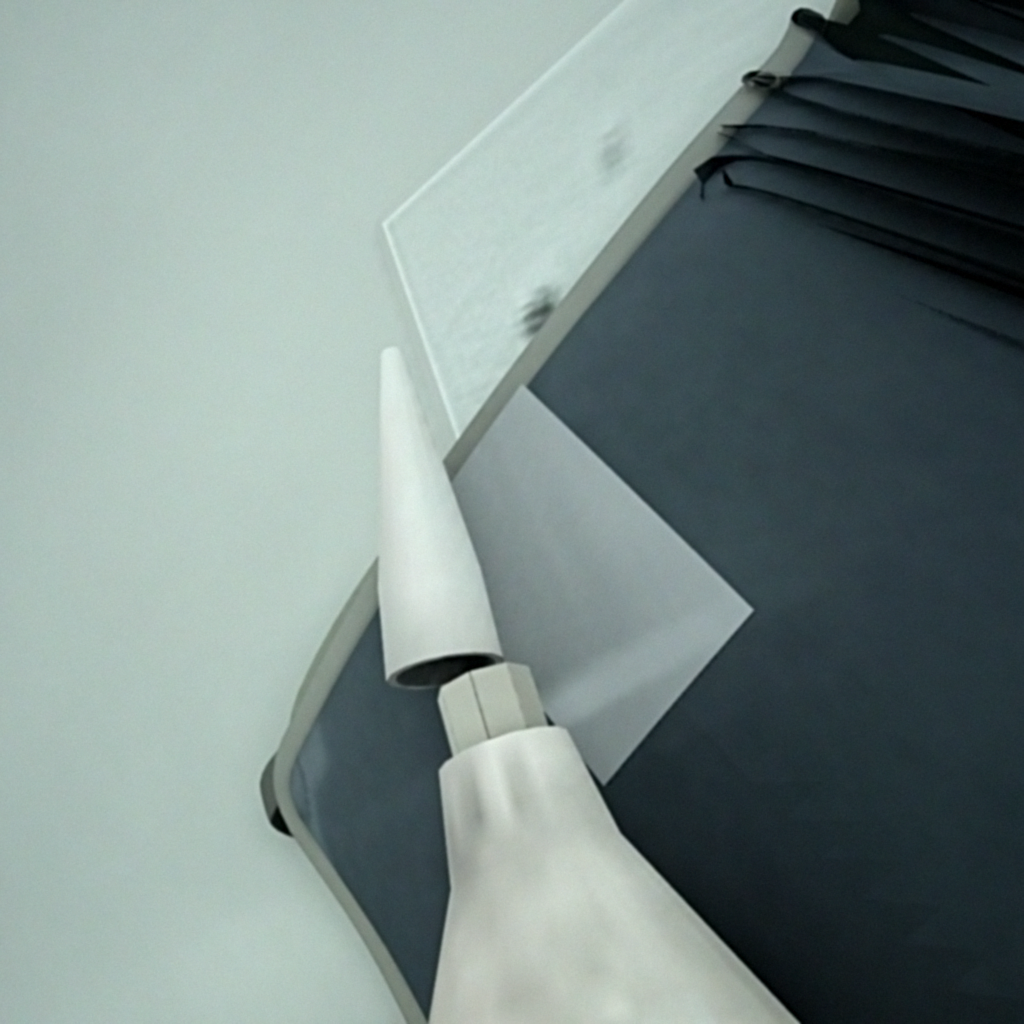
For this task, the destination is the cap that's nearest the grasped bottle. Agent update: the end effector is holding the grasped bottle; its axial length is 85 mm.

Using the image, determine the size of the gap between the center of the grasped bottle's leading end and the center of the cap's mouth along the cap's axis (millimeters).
4.5 mm
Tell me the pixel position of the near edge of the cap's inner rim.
(442, 658)
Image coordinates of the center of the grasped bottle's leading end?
(483, 683)
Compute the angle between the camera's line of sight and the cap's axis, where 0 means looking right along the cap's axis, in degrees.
76 degrees
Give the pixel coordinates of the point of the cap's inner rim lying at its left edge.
(395, 681)
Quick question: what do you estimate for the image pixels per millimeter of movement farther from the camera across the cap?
1.9
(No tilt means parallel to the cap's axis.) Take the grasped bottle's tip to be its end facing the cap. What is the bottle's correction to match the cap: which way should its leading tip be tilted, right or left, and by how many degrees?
Right, 6 degrees
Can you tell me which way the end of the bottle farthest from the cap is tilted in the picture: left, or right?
Right
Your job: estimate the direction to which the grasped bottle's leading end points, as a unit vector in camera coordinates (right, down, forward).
[-0.29, -0.84, 0.47]
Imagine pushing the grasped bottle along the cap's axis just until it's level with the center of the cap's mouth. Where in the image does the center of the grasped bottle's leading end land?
(476, 648)
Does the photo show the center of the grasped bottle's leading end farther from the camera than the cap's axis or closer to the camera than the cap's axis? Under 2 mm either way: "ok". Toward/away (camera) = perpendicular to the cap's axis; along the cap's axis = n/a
closer
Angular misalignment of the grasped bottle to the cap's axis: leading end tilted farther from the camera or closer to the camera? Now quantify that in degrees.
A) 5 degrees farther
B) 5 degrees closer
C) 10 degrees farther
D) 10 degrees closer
A
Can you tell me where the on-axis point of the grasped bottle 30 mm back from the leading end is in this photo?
(561, 944)
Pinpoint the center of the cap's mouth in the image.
(445, 671)
